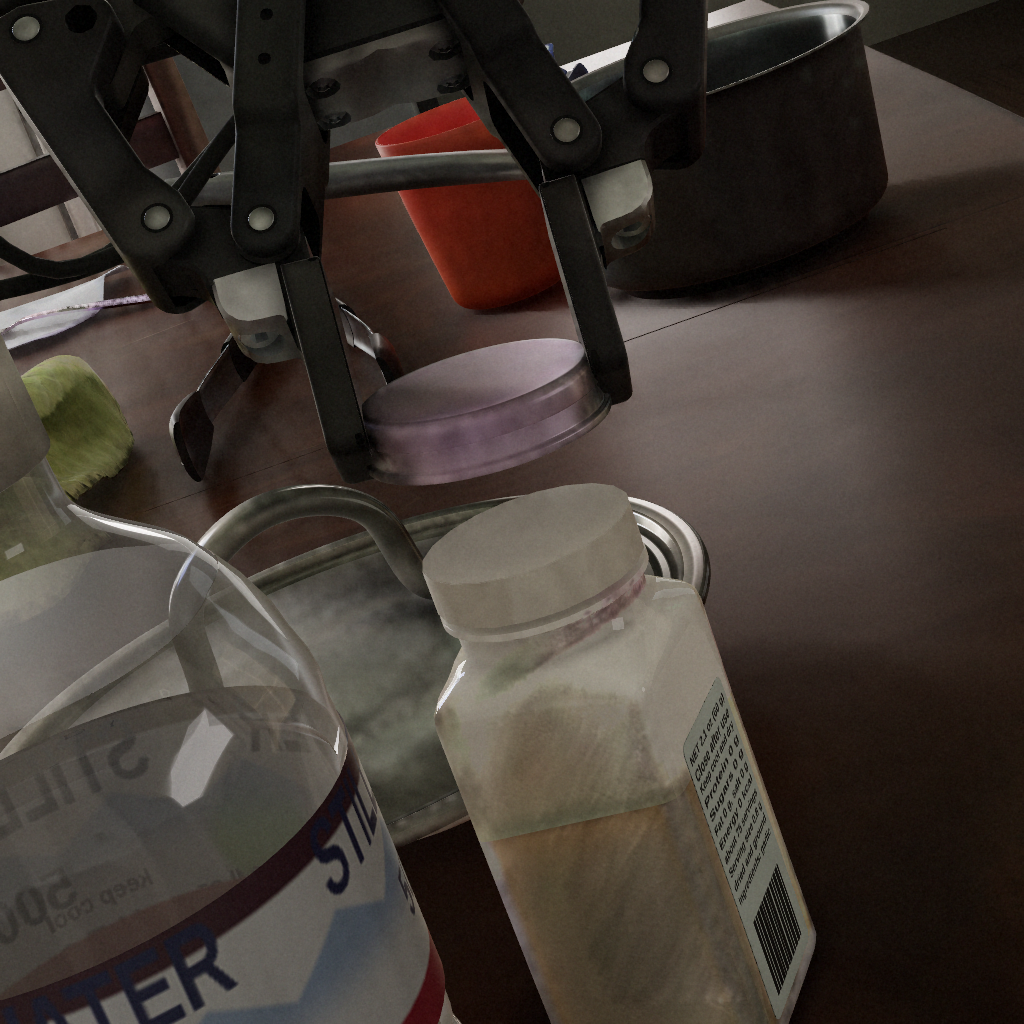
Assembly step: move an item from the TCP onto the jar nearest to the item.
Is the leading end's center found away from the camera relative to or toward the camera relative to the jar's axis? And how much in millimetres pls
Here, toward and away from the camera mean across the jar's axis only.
Away, 4.4 mm
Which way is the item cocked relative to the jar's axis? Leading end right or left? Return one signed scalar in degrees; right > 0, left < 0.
-3.1
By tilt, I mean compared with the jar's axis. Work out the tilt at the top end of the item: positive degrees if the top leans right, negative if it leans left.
+3.1°
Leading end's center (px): (489, 436)
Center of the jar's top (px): (524, 531)
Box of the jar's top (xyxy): [422, 483, 629, 583]
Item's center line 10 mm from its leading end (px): (473, 384)
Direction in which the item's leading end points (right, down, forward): [0.27, 0.91, 0.32]
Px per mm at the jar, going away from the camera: 1.9
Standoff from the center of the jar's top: 17.4 mm
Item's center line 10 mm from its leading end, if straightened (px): (471, 385)
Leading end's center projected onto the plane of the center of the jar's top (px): (521, 524)
